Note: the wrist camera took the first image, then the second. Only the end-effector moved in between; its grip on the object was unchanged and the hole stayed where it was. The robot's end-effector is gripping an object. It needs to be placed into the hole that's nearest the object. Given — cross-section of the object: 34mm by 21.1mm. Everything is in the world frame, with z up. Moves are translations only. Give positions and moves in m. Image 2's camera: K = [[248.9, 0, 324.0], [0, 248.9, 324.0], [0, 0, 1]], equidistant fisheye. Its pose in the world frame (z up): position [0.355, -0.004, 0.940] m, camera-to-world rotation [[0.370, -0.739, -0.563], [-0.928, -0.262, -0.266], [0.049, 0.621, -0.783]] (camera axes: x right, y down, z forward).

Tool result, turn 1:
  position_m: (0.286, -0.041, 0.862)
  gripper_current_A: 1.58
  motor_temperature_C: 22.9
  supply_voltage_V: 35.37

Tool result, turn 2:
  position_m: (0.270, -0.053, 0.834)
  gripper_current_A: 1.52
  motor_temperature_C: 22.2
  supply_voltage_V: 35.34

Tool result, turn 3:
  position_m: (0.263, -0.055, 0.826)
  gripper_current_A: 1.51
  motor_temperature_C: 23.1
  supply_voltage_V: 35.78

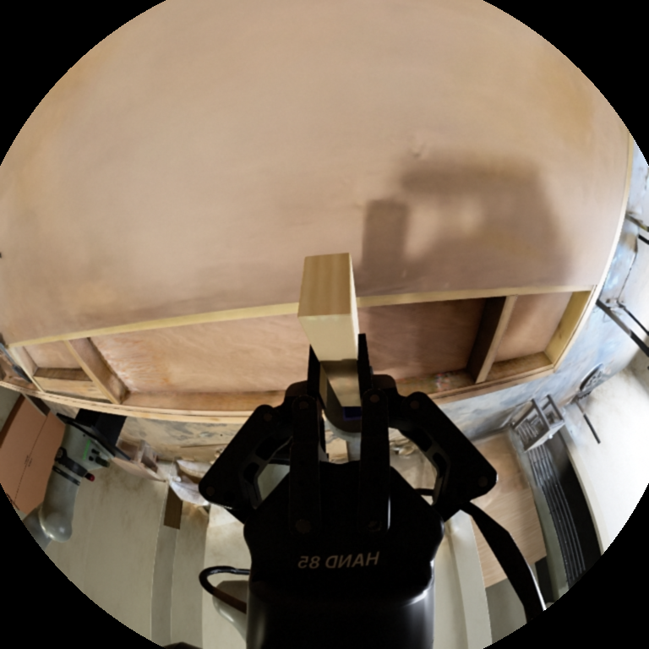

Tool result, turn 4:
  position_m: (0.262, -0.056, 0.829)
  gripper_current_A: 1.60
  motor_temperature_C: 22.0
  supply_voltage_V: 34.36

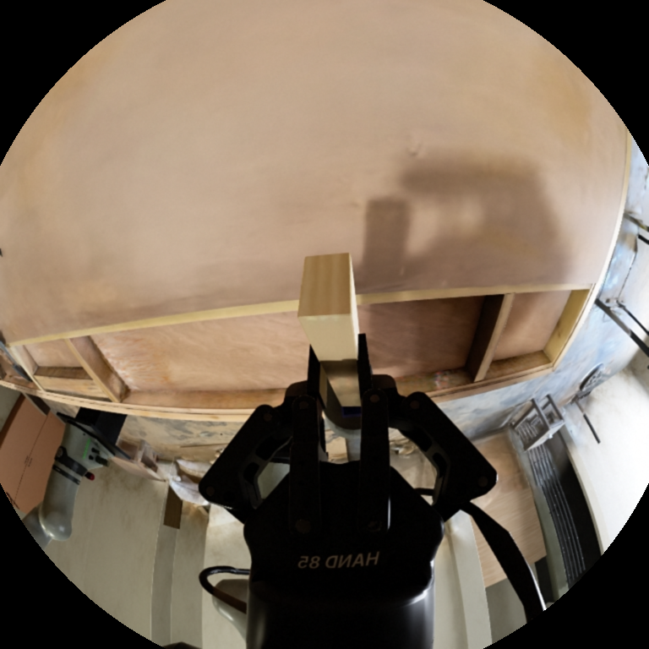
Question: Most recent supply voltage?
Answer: 34.36 V

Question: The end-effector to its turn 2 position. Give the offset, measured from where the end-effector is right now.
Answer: (0.008, 0.003, 0.005)

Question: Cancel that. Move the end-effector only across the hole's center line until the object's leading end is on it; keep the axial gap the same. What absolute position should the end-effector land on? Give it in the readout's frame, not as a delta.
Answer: (0.262, -0.057, 0.832)
